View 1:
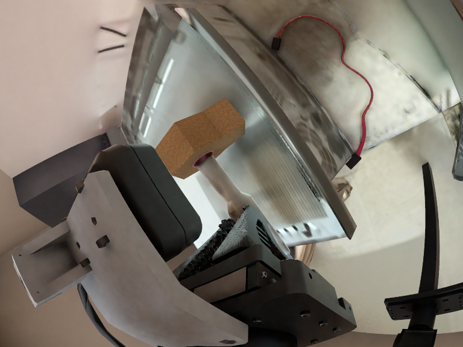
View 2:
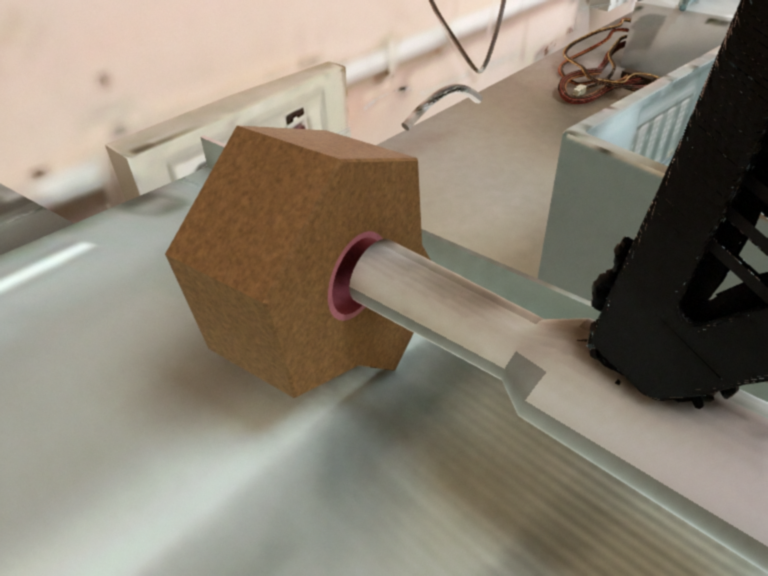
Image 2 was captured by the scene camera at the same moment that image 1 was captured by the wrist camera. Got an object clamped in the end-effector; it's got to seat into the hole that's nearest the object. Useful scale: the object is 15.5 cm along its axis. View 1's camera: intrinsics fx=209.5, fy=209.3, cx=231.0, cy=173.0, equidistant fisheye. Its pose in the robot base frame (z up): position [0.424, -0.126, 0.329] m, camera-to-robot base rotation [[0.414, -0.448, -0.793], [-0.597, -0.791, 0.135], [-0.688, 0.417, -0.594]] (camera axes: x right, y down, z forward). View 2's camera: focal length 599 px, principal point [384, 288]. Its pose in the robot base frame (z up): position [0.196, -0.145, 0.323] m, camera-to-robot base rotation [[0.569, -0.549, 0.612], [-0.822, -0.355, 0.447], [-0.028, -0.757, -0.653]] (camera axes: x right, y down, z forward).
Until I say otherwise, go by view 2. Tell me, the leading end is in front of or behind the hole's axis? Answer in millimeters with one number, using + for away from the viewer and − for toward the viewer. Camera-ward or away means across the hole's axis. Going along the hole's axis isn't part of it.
0

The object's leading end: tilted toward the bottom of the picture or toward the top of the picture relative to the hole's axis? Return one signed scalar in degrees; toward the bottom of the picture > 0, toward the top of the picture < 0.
-5

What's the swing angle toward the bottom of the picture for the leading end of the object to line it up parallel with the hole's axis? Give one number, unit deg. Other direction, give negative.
5

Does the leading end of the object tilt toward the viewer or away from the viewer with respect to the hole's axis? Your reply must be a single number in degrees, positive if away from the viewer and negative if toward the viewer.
1

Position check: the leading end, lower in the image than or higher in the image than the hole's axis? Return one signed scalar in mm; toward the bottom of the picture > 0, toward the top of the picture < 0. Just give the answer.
-2

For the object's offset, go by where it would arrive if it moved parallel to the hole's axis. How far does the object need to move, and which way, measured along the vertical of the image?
2 mm toward the bottom

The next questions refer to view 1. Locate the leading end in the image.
[204, 160]

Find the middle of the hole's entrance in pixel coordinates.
[203, 159]

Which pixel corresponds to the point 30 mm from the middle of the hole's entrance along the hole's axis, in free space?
[224, 187]

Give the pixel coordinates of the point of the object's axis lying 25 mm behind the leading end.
[222, 184]

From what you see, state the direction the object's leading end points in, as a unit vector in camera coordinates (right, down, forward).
[-0.60, -0.80, 0.04]

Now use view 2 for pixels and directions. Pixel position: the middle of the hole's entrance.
[359, 275]

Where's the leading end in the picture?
[372, 270]

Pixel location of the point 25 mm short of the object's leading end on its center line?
[464, 320]

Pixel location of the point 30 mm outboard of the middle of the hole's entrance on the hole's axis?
[475, 325]

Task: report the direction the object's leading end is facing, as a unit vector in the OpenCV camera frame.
[-0.77, -0.43, 0.46]

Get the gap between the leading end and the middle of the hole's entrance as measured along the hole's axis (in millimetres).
2 mm

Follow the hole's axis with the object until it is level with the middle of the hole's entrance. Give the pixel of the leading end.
[364, 266]

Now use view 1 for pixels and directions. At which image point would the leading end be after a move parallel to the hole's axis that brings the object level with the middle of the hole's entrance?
[202, 158]

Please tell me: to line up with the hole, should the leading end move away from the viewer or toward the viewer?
Away

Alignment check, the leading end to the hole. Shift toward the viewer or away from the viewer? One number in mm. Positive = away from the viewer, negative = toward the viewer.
2
